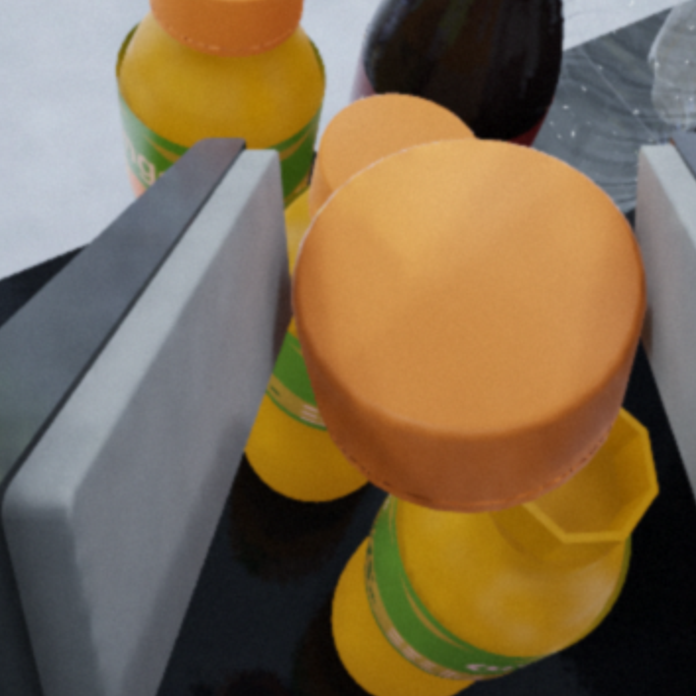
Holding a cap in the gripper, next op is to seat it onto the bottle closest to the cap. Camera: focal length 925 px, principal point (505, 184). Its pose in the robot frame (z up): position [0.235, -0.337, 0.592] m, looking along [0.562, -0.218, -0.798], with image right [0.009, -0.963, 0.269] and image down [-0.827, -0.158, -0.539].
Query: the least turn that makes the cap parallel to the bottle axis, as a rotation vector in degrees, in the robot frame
[14, -3, 0]
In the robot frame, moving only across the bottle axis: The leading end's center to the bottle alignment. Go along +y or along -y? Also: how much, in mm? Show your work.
Move right ≈ 32.1 mm, along [0.01, -1.00, 0.00]
Move toward the bottom of the picture ≈ -8.1 mm, along [-1.00, -0.01, 0.00]
y: 32.1 × -1.0 + -8.1 × -0.01 = -32.0 mm
Answer: 32.0 mm -y
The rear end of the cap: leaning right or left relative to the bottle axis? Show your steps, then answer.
Leading end at (470, 358)
10 mm back along its center line: (470, 310)
If it were straight, that would be at (495, 317)
The difference has a component of 24.6 px left
At about 10.18 px/mm, that's 24.6 / 10.18 = 2.4 mm
Its rear end leans asin(2.4 / 10) = 14° that way, so its leading end points right
Answer: left
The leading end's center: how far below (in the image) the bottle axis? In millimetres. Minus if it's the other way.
8.1
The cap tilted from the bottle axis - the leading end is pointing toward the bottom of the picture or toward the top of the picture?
down
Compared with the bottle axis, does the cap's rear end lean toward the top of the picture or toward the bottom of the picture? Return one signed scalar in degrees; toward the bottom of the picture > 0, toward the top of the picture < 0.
-4
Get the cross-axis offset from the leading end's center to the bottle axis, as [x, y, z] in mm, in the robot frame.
[8.4, -32.0, 0.0]
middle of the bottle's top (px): (582, 462)
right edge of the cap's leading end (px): (625, 358)
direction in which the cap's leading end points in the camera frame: [-0.03, 0.61, 0.79]
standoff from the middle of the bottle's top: 54.2 mm
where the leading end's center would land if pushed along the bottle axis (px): (385, 497)
